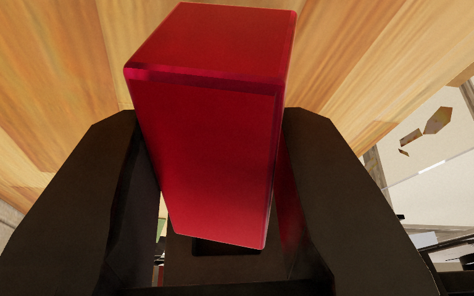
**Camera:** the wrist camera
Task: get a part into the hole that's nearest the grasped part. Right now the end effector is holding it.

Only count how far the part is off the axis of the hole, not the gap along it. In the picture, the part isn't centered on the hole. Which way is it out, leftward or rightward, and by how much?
Rightward, 2.6 mm
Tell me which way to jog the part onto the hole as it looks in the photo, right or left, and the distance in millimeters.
Left, 2.6 millimeters
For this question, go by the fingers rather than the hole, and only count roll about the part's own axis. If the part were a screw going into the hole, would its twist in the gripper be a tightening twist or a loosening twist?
It would be a tightening twist of 15 degrees.
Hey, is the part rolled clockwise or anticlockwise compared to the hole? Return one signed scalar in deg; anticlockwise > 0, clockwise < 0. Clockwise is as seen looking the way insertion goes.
-13
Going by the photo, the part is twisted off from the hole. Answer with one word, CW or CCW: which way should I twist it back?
CCW
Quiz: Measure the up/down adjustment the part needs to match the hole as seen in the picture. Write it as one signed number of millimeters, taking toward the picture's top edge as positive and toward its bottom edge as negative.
+3.5 mm
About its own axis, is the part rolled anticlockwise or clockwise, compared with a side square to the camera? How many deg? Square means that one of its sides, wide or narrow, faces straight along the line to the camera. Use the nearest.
15 degrees clockwise
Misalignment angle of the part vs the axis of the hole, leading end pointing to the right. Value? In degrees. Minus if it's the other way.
0
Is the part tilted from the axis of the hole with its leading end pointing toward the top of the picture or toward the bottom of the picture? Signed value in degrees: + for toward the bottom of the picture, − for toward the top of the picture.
15
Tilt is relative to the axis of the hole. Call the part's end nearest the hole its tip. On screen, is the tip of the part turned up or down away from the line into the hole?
down
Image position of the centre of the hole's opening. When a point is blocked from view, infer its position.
(226, 217)
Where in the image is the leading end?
(228, 201)
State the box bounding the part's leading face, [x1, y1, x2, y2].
[173, 161, 276, 252]
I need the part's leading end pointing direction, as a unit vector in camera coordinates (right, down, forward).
[0.01, 0.68, 0.73]
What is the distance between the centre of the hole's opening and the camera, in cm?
14.0 cm
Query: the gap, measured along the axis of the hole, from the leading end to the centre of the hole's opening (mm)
34.1
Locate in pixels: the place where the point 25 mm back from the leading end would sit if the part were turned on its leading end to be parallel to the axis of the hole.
(225, 173)
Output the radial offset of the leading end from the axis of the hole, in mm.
4.4
